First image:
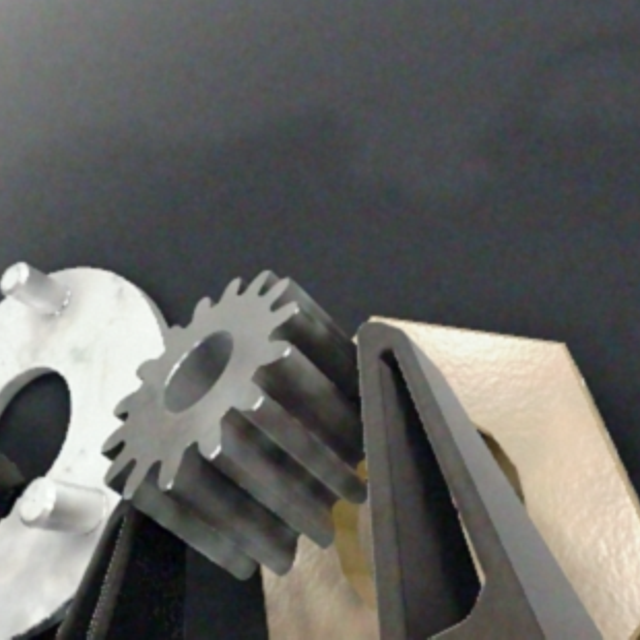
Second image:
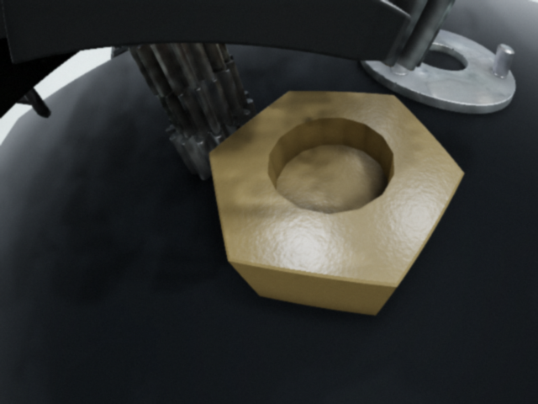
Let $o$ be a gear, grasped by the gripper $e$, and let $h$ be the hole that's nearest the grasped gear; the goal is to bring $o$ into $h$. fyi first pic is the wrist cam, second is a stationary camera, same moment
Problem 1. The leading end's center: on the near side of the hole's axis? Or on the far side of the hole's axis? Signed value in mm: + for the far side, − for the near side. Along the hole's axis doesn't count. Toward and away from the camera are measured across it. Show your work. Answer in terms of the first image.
The first image: leading end at (295, 454), hole at (423, 511)
The second image: leading end at (346, 28), hole at (330, 158)
Let g be the gap along the axis, d the offset away from the first image's camera, and s the offset downward in the first image
s ≈ -0.9 mm
In the first image it looks 23.3 mm out along the axis: 0.34 g + 0.94 d + 0.01 s = 23.3
In the second image it looks 33.9 mm out along the axis: 0.68 g + 0.53 d + 0.51 s = 33.9
Solving: g = 43.5 mm, d = 9.1 mm
Final answer: +9.1

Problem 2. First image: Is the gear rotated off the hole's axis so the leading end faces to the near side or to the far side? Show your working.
Leading end at (295, 454)
20 mm back along its center line: (219, 389)
If it were straight, that would be at (234, 429)
The difference has a component of 36.2 px to the far side
At about 5.04 px/mm, that's 36.2 / 5.04 = 7.2 mm
Its tail end leans asin(7.2 / 20) = 21° that way, so its leading end points to the near side
Final answer: Near side

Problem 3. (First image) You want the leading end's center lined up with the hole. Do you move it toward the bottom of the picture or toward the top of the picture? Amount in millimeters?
Down, 0.9 mm

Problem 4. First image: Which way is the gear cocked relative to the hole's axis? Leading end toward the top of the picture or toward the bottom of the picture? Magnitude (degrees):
Down, 14°

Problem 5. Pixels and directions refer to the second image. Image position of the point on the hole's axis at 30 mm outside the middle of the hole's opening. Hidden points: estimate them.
(324, 83)

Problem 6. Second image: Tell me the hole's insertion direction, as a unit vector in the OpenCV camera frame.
[0.21, 0.56, 0.80]

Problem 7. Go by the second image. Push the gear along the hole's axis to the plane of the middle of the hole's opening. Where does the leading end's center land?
(349, 144)

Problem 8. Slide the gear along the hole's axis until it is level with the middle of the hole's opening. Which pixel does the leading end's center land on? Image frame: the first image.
(386, 491)

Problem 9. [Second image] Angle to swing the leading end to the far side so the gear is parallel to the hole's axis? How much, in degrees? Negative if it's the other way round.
+7

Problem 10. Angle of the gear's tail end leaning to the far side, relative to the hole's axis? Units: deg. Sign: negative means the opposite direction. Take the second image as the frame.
+7

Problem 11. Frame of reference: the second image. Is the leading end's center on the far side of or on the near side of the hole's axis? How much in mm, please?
Far side, 6.4 mm

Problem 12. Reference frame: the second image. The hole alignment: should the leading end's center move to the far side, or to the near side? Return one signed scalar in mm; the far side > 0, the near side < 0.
-6.4
